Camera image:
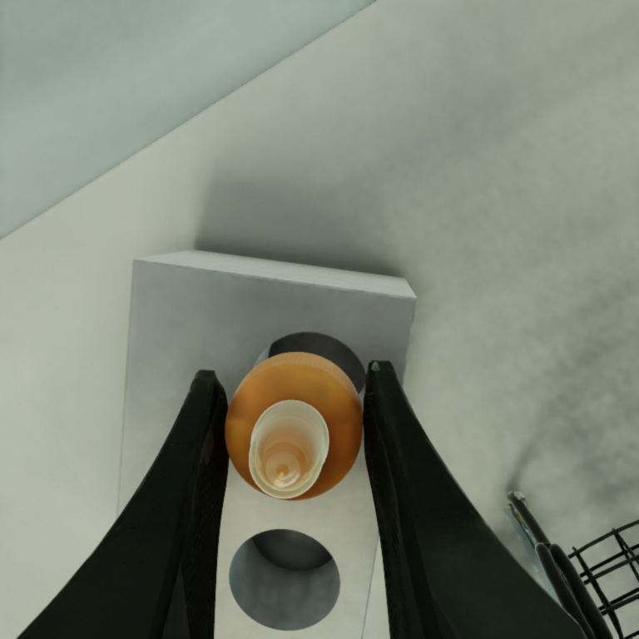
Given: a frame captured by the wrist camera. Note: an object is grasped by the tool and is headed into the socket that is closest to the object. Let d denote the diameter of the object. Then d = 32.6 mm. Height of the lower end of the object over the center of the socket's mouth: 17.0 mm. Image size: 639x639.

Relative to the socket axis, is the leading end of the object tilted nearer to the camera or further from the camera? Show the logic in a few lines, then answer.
Leading end at (296, 417)
30 mm back along its center line: (287, 438)
If it were straight, that would be at (277, 469)
The difference has a component of 31.2 px nearer to the camera
At about 4.76 px/mm, that's 31.2 / 4.76 = 6.6 mm
Its rear end leans asin(6.6 / 30) = 13° that way, so its leading end points further from the camera
Final answer: further
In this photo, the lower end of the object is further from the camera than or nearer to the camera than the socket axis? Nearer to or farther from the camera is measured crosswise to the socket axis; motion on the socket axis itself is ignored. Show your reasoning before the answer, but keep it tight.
Leading end at (296, 417), socket at (308, 390)
Gap along the axis ≈ 17.0 mm
Pushed straight in, it lands at (304, 396)
Its miss has a component of 6.6 px further from the camera
Scale that way ≈ 3.43 px/mm
Offset = 6.6 / 3.43 = 1.9 mm
Final answer: further
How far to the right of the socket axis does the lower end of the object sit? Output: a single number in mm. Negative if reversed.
-0.5
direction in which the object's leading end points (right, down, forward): [0.02, 0.04, 1.00]
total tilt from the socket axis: 13°
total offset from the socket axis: 2.0 mm
